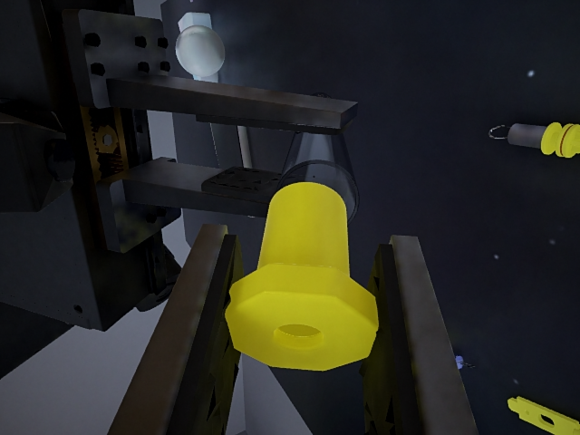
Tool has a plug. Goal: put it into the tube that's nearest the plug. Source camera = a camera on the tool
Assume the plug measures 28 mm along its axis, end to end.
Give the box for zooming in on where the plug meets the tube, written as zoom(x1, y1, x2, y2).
zoom(180, 110, 430, 360)
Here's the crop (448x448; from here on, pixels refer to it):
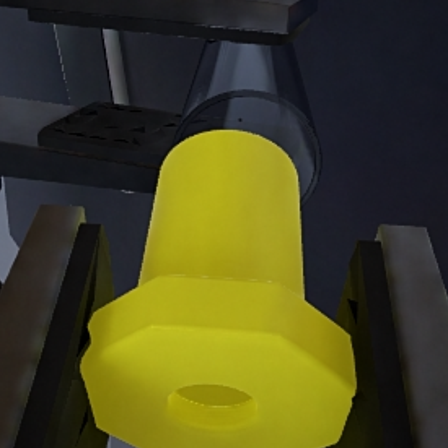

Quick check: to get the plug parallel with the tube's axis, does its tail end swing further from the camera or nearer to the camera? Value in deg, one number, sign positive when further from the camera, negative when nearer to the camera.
-20

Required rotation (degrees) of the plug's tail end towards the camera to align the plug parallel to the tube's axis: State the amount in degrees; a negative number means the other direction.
20
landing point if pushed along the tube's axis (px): (230, 162)
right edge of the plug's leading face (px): (298, 185)
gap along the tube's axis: 5.8 mm
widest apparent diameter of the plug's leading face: 138 px
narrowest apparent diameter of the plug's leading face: 100 px
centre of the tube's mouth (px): (245, 164)
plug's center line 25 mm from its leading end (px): (214, 372)
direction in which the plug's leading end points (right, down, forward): [0.08, -0.70, 0.71]
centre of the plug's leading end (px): (228, 181)

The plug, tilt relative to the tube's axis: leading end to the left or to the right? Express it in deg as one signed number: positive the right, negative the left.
0
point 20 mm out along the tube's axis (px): (243, 240)
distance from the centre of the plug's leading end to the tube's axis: 1.9 mm
